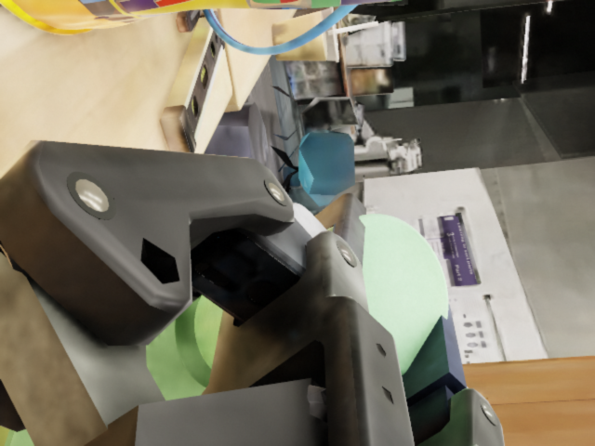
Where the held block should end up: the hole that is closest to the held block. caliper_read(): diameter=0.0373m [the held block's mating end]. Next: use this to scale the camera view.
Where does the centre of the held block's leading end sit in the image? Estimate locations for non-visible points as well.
(248, 325)
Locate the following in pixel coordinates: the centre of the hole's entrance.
(229, 329)
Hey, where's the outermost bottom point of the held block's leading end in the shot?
(254, 386)
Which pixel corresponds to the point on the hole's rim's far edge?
(276, 324)
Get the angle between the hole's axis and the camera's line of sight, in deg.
36
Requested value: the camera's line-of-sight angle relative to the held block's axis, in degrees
27
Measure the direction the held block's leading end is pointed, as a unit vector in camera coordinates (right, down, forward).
[-0.50, 0.22, 0.84]
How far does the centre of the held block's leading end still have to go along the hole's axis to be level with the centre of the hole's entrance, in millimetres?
8.2 mm
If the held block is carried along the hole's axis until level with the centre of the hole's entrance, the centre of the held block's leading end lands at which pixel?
(233, 327)
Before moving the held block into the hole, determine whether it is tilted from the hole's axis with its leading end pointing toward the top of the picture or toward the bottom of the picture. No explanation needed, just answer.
Down
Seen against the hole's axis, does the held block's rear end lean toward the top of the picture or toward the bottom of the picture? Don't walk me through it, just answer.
Up
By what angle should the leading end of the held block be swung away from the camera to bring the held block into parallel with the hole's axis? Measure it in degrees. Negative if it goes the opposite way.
-11
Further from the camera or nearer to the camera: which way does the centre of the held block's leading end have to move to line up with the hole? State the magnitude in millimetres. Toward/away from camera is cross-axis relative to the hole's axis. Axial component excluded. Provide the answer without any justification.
1.6 mm nearer
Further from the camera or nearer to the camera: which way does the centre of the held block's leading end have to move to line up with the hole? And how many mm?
1.6 mm nearer
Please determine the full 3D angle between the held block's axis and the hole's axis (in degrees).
11
